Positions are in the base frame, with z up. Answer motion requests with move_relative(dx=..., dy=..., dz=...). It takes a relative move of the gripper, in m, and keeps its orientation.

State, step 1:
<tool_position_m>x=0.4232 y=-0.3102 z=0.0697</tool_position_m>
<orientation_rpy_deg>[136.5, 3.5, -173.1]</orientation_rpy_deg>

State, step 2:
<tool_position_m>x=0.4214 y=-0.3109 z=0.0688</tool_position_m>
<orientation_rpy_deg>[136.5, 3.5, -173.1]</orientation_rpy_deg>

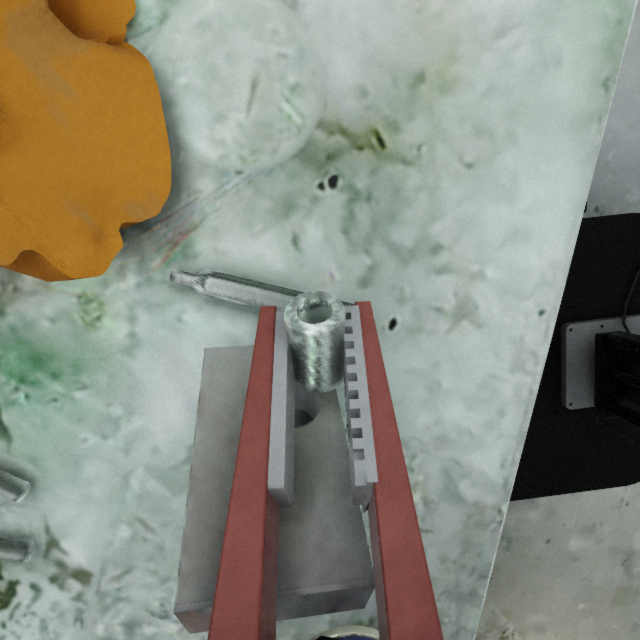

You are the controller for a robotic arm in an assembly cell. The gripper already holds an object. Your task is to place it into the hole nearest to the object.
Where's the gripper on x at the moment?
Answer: 0.4214 m
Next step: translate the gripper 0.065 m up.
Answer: move_relative(dx=0.0000, dy=0.0000, dz=0.0650)
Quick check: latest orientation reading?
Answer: [136.5, 3.5, -173.1]
